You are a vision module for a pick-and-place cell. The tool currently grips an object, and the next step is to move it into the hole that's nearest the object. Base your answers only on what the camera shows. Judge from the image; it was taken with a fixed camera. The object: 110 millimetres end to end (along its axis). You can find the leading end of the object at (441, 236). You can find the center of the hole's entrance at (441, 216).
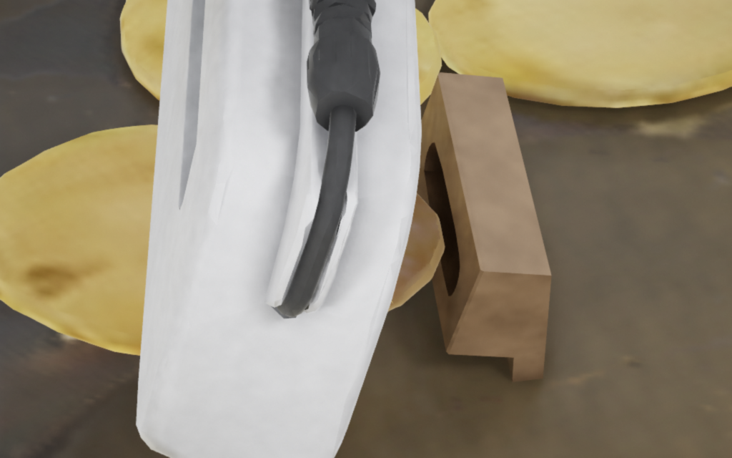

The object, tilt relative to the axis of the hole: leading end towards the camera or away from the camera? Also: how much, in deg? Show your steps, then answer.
Leading end at (441, 236)
50 mm back along its center line: (228, 234)
If it were straight, that would be at (231, 222)
The difference has a component of 3.0 px away from the camera
At about 0.87 px/mm, that's 3.0 / 0.87 = 3.4 mm
Its back end leans asin(3.4 / 50) = 4° that way, so its leading end points towards the camera
=> towards, 4°
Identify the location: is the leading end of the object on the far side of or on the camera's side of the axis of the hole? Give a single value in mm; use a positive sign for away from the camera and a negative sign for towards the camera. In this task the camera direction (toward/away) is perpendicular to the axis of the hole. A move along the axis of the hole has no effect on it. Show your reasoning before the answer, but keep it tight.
Leading end at (441, 236), hole at (441, 216)
Gap along the axis ≈ 1.3 mm
Pushed straight in, it lands at (447, 236)
Its miss has a component of 6.8 px towards the camera
Scale that way ≈ 1.27 px/mm
Offset = 6.8 / 1.27 = 5.4 mm
=> -5.4
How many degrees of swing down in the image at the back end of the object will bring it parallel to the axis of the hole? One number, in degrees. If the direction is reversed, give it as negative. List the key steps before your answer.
Leading end at (441, 236)
50 mm back along its center line: (228, 234)
If it were straight, that would be at (231, 222)
The difference has a component of 13.1 px down in the image
At about 4.4 px/mm, that's 13.1 / 4.4 = 3.0 mm
Its back end leans asin(3.0 / 50) = 3° that way, so its leading end points up in the image
=> -3
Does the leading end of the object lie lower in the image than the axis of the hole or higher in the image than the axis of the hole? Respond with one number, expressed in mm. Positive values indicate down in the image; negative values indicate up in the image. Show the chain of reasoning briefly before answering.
Leading end at (441, 236), hole at (441, 216)
Gap along the axis ≈ 1.3 mm
Pushed straight in, it lands at (447, 236)
Its miss has a component of 20.0 px down in the image
Scale that way ≈ 4.27 px/mm
Offset = 20.0 / 4.27 = 4.7 mm
=> 4.7
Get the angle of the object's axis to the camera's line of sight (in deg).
77°
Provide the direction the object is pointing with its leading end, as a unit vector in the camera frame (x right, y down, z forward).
[0.98, 0.01, 0.19]
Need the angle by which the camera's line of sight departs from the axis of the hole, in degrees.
73°
